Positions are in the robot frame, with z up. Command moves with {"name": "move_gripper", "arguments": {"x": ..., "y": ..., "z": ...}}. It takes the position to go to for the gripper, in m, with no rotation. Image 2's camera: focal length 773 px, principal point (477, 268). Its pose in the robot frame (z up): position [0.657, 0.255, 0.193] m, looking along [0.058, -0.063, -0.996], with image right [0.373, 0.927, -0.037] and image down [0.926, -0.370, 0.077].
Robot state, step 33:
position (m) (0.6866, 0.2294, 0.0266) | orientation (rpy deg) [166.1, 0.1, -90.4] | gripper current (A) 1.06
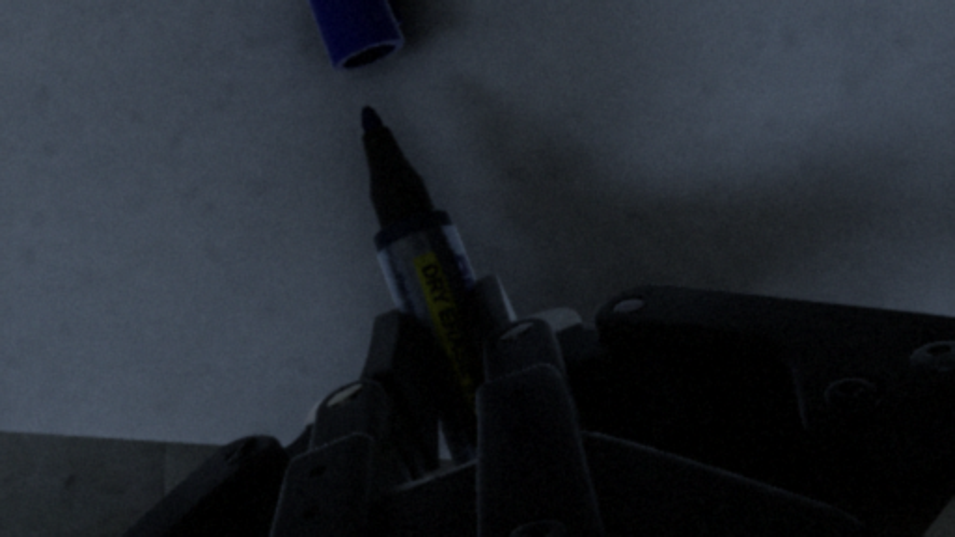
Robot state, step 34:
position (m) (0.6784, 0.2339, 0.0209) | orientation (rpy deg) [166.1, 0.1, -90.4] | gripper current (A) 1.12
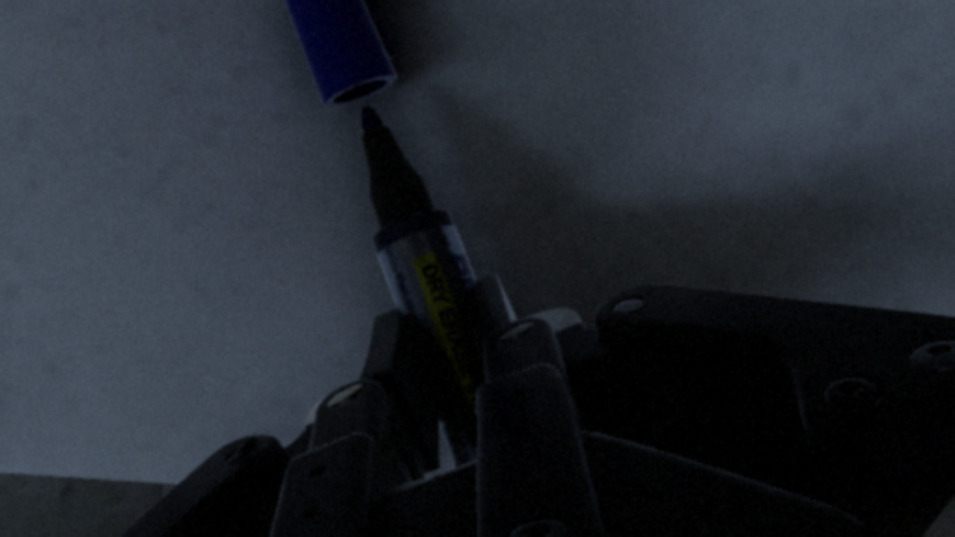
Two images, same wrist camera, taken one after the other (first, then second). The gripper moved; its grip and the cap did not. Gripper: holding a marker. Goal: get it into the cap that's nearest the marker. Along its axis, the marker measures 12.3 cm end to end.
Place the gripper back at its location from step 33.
{"name": "move_gripper", "arguments": {"x": 0.6866, "y": 0.2294, "z": 0.0266}}
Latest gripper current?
1.12 A
